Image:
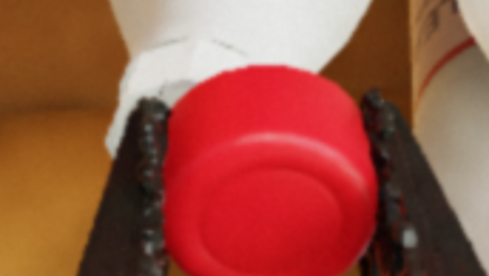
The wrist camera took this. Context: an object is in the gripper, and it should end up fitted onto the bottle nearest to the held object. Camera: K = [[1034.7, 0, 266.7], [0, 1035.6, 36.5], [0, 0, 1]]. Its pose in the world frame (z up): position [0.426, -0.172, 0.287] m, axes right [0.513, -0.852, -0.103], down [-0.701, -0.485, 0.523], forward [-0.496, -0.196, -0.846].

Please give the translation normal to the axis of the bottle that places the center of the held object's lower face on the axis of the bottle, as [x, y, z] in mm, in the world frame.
[-7.9, 8.1, 0.0]

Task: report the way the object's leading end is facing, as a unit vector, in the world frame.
[-0.07, 0.15, -0.99]

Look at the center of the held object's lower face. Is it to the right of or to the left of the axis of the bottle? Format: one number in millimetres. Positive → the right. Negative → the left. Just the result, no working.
10.3

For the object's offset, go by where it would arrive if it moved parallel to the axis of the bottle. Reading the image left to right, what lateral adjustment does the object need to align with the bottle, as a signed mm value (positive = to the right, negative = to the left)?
-10.3 mm

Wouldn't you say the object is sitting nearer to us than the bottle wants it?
Yes

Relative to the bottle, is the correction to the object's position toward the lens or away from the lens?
Away from the lens

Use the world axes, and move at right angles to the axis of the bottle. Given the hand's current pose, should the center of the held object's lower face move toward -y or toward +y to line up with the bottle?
+y

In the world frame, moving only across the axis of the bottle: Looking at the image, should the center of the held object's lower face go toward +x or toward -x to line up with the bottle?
-x

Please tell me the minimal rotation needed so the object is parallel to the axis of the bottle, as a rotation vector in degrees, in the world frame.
[-9, -4, 0]

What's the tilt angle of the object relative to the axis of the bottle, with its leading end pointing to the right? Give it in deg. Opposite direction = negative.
-9.7

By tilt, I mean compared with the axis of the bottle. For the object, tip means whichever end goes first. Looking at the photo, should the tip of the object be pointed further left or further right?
It should be pointed further right.
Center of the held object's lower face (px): x=262, y=152
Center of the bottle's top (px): x=188, y=149
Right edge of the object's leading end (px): x=366, y=164
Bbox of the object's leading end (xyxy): [155, 64, 369, 231]
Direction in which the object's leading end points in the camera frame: [-0.07, -0.54, 0.84]
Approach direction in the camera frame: [0.10, -0.52, 0.85]
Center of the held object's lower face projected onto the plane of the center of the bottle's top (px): x=265, y=139
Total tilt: 9.7°
